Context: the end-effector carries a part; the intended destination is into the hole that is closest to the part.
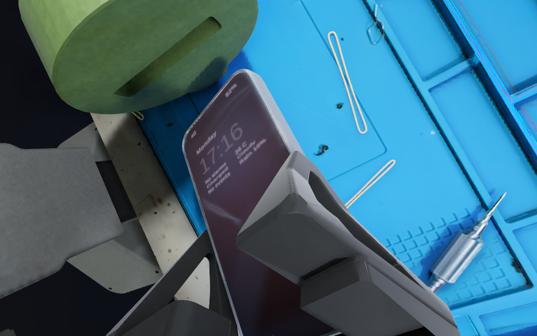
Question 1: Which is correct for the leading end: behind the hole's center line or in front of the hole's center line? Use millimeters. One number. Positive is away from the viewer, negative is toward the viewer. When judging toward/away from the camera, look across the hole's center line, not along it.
16.1
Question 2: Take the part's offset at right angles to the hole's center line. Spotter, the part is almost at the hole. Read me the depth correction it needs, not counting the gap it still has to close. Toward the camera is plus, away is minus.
+16.1 mm
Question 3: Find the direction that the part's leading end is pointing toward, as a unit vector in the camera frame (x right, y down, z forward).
[-0.32, -0.82, 0.48]
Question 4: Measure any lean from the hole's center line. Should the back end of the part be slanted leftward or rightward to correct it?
It should be slanted rightward.
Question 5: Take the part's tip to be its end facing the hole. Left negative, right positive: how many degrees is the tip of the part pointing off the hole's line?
4.2°
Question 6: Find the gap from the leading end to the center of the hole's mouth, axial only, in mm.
34.3
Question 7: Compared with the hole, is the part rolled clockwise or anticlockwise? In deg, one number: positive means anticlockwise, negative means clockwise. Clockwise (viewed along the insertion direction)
15.8
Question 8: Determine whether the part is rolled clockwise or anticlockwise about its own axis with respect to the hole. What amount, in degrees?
15.8 degrees anticlockwise
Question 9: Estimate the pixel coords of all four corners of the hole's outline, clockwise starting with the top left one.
[112, 93], [211, 15], [223, 26], [130, 97]
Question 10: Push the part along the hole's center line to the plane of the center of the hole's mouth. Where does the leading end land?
[191, 61]
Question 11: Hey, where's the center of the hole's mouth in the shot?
[166, 61]
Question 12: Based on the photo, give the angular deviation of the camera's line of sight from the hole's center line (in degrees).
62.9
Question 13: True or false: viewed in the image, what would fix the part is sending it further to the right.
False
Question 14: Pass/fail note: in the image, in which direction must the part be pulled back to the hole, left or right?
Left
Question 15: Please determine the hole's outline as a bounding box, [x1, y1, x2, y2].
[112, 15, 223, 97]
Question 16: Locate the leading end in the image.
[214, 105]
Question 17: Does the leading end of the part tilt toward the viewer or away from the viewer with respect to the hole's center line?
Away
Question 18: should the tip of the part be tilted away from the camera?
no
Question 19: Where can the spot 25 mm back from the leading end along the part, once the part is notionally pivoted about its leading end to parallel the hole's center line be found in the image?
[230, 138]
